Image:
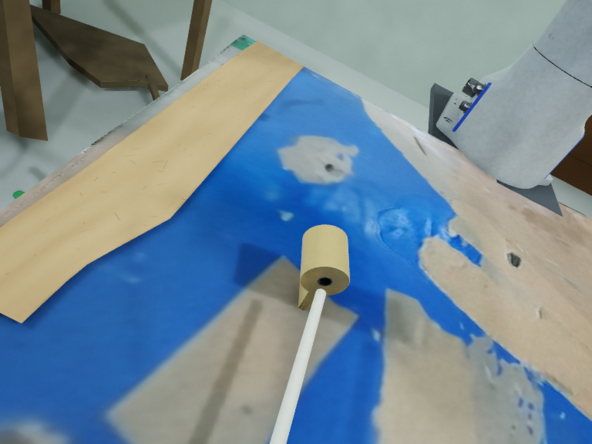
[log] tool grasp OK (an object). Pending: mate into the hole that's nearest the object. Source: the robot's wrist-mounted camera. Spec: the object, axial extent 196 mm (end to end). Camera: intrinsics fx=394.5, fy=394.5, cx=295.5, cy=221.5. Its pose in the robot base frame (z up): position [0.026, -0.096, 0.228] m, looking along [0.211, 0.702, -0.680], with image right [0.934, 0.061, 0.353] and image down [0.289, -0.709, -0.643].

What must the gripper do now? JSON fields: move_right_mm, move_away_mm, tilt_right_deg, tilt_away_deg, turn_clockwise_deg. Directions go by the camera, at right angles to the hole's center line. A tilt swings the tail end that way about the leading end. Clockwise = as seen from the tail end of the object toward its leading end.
{"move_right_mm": 2.1, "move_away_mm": 0.0, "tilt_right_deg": 12, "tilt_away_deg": 5, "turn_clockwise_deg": 0}

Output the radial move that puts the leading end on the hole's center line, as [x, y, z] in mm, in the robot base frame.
[1.9, 0.0, 0.8]

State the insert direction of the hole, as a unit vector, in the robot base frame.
[-0.01, 1.00, 0.00]

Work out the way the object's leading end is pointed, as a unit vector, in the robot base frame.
[0.22, 0.98, 0.00]

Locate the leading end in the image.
(321, 291)

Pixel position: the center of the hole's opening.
(324, 281)

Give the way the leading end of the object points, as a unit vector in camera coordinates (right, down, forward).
[0.26, -0.63, 0.73]

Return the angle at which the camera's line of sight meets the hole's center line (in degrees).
54°

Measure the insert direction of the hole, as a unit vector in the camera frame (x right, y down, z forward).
[0.05, -0.71, 0.70]

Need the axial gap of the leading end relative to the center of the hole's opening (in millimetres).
7.2 mm

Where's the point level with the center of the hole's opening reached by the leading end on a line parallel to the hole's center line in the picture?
(321, 281)

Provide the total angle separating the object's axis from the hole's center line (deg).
13°
